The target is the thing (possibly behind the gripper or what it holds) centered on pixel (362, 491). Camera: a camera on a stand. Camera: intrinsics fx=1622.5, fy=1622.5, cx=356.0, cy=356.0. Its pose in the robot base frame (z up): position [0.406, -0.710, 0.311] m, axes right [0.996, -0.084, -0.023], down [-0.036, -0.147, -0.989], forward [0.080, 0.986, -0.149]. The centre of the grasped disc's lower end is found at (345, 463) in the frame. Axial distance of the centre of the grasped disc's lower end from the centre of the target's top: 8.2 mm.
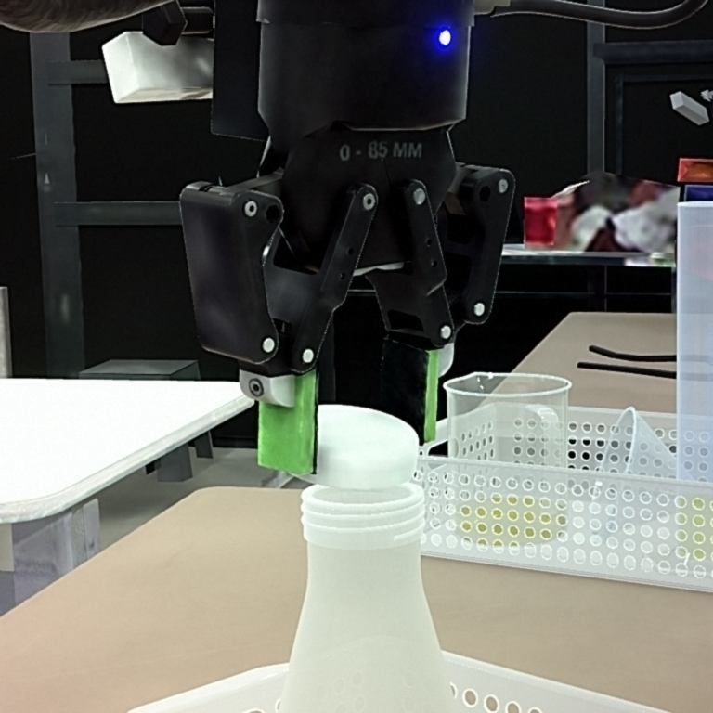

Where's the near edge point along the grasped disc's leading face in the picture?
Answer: (343, 490)

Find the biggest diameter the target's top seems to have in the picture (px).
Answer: 123 px

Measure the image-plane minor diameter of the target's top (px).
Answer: 29 px

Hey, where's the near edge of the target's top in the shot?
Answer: (363, 506)

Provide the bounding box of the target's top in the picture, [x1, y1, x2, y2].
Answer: [301, 477, 424, 506]

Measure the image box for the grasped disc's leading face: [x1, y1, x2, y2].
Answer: [274, 438, 415, 491]

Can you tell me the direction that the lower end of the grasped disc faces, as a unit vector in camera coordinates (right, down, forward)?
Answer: [-0.11, 0.95, 0.30]

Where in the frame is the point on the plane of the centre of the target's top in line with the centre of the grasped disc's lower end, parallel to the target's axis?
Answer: (345, 485)

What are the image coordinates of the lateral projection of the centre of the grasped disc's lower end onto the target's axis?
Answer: (362, 469)

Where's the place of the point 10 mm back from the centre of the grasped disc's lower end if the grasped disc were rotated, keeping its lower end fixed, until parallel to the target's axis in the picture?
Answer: (344, 437)

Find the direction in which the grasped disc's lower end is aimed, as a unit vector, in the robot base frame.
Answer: [-0.12, 0.16, -0.98]

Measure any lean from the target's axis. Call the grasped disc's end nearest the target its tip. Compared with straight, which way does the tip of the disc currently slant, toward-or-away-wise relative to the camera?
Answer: Away from the camera

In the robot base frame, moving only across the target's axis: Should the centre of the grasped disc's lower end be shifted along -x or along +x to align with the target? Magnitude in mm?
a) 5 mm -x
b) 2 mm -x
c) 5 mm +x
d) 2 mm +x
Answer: c

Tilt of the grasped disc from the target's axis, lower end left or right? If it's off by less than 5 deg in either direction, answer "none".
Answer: left

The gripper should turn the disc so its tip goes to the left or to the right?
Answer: So the tip goes to the right.

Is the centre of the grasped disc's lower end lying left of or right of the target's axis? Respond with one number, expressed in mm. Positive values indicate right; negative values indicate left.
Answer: -6

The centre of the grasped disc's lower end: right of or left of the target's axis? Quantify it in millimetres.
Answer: left, 6 mm

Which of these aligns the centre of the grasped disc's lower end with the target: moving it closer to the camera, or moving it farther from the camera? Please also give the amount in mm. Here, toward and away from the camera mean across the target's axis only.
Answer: closer, 11 mm

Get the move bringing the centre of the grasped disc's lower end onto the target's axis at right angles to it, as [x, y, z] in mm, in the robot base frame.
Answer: [5.5, -11.2, 0.0]
